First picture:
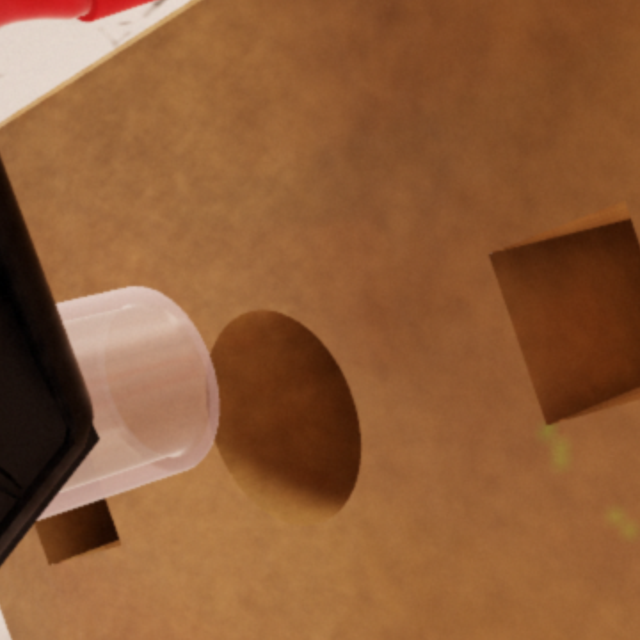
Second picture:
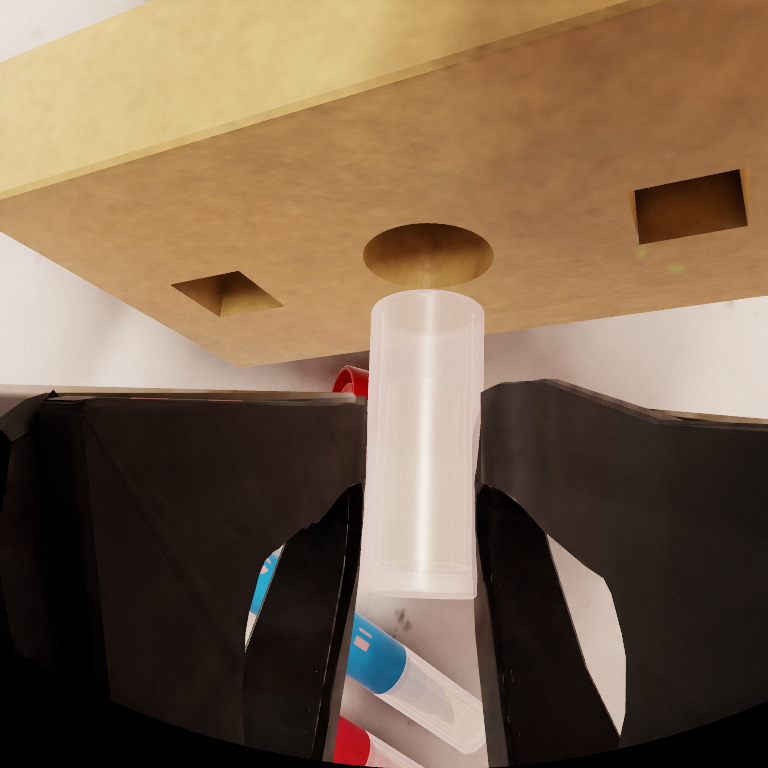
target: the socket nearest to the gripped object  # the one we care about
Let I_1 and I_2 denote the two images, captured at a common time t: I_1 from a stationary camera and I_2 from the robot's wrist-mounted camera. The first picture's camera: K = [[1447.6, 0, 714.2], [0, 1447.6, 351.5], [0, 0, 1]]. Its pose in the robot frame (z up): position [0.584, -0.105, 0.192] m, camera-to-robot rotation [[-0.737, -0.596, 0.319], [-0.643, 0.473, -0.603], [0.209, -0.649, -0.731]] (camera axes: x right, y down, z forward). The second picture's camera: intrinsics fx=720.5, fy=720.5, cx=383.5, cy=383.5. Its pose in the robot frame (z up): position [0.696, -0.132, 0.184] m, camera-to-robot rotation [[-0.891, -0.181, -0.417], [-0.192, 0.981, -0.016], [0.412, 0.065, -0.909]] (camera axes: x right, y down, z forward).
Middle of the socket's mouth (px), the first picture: x=280, y=419
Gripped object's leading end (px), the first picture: x=156, y=379
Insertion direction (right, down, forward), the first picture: [0.53, -0.22, 0.82]
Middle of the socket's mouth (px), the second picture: x=428, y=258
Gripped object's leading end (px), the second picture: x=427, y=314
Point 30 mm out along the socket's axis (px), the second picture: x=424, y=455
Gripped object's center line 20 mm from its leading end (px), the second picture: x=424, y=459
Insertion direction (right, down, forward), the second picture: [0.04, -0.94, 0.33]
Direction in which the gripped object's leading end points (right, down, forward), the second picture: [0.04, -0.94, 0.32]
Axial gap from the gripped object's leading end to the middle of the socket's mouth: 12.1 mm
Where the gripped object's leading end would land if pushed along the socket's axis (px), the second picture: x=429, y=235
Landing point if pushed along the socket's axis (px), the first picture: x=275, y=346
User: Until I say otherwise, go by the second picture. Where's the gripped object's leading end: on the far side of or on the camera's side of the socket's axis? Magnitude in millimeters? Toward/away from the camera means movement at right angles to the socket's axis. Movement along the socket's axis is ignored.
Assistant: 6.5 mm to the camera's side
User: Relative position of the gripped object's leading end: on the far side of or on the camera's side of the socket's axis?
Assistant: Camera's side
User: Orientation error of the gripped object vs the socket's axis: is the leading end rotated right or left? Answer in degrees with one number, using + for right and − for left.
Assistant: +0.2
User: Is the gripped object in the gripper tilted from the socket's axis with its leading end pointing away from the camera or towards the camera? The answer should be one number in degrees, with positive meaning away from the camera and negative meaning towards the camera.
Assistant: -0.3
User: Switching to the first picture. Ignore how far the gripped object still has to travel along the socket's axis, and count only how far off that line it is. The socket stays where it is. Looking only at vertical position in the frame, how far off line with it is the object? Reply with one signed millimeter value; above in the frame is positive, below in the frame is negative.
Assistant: +6.1 mm
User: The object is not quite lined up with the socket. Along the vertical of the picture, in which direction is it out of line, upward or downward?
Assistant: Upward
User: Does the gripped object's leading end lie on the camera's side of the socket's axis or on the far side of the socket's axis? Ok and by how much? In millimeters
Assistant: 2.3 mm to the camera's side
